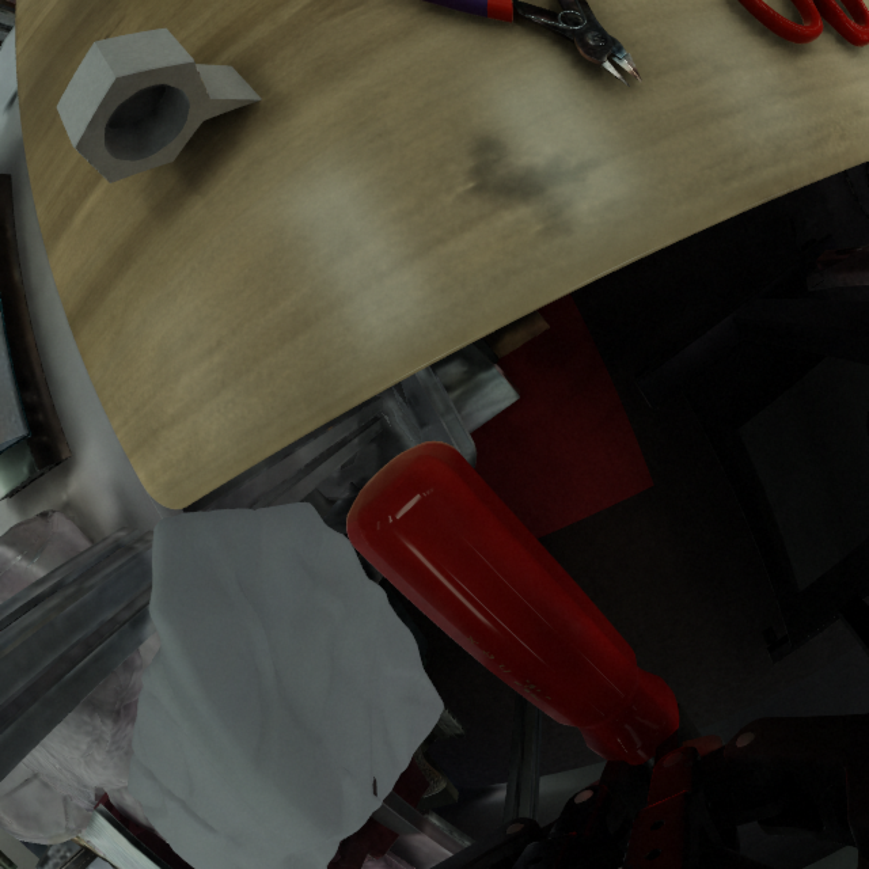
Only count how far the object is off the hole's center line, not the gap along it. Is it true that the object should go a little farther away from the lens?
Yes
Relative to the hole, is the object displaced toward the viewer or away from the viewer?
Toward the viewer
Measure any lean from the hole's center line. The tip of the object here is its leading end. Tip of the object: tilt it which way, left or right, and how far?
5.1° to the right
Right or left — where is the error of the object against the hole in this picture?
Left
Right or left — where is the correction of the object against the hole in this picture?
Right
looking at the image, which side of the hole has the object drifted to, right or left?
left
